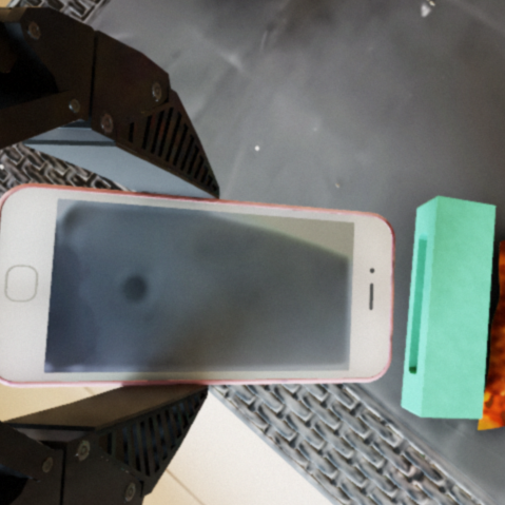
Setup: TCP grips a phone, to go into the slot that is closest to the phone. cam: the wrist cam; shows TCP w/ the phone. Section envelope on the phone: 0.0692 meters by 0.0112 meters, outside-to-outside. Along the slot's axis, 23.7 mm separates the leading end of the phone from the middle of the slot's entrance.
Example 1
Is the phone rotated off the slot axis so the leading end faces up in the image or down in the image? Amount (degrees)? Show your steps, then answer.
Leading end at [391, 297]
50 mm back along its center line: [268, 293]
If it were straight, that would be at [269, 285]
The difference has a component of 8.1 px down in the image
At about 2.57 px/mm, that's 8.1 / 2.57 = 3.2 mm
Its back end leans asin(3.2 / 50) = 4° that way, so its leading end points up in the image
So: up, 4°
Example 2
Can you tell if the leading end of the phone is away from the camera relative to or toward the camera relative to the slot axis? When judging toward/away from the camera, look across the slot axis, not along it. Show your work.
Leading end at [391, 297], slot at [417, 301]
Gap along the axis ≈ 23.7 mm
Pushed straight in, it lands at [443, 302]
Its miss has a component of 25.4 px toward the camera
Scale that way ≈ 0.78 px/mm
Offset = 25.4 / 0.78 = 32.6 mm
So: toward
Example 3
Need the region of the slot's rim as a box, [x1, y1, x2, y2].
[408, 230, 427, 375]
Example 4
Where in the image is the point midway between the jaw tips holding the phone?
[187, 290]
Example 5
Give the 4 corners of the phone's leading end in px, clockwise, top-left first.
[390, 230], [397, 227], [393, 368], [385, 365]
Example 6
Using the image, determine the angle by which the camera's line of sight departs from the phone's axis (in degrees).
73°
